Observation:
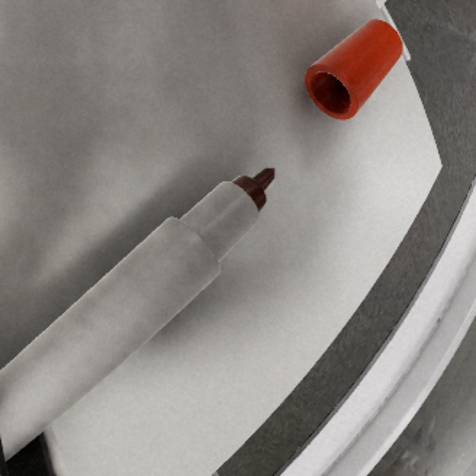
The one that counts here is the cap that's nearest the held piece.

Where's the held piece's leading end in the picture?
(275, 167)

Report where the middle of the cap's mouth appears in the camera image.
(329, 93)

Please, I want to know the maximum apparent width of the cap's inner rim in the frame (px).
49 px

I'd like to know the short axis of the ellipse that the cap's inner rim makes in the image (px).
29 px

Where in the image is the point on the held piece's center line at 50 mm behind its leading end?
(106, 326)

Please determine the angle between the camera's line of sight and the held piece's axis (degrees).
59°

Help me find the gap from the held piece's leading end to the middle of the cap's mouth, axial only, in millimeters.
31 mm

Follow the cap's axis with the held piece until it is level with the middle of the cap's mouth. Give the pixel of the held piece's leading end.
(344, 97)

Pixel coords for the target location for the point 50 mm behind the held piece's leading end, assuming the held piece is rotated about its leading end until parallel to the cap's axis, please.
(107, 327)

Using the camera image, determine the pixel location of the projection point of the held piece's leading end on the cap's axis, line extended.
(260, 162)

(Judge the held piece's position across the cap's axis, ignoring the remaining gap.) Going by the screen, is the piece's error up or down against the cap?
The error is down on the screen.

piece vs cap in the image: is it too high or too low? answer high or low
low

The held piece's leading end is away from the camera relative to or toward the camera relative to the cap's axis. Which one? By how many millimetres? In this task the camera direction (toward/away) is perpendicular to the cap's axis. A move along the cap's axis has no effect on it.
toward, 3 mm

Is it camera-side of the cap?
Yes.

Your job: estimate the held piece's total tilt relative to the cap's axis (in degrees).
0°
